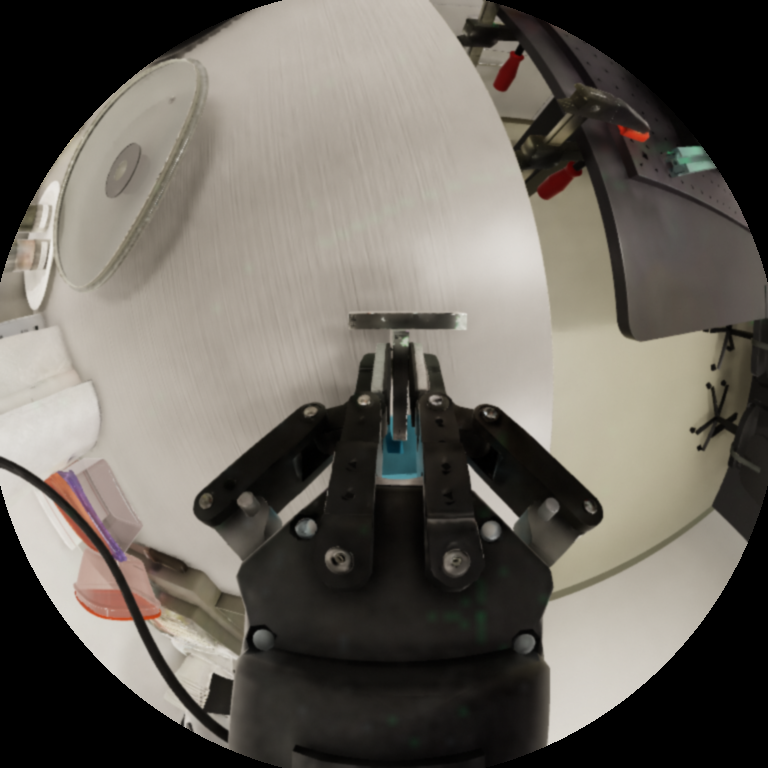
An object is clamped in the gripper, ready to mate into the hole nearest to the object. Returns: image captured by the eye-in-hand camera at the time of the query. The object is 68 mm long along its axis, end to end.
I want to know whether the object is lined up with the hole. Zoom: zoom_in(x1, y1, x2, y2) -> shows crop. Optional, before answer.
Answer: zoom_in(320, 340, 480, 500)
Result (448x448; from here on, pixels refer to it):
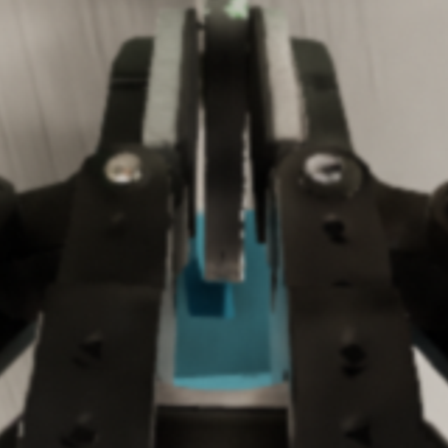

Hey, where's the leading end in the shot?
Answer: (219, 266)

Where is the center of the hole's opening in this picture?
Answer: (207, 287)

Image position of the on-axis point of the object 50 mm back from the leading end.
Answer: (221, 17)

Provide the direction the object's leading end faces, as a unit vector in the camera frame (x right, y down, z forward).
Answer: [0.01, 0.95, 0.31]

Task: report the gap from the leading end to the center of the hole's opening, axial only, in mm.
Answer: 7.5 mm

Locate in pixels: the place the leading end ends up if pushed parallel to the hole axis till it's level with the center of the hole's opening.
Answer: (218, 288)

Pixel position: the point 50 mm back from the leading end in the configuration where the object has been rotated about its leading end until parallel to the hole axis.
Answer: (224, 66)

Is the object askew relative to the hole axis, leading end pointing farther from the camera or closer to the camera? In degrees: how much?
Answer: Closer, 23°

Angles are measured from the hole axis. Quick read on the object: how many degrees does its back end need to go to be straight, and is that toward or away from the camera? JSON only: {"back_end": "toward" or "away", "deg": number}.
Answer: {"back_end": "toward", "deg": 23}
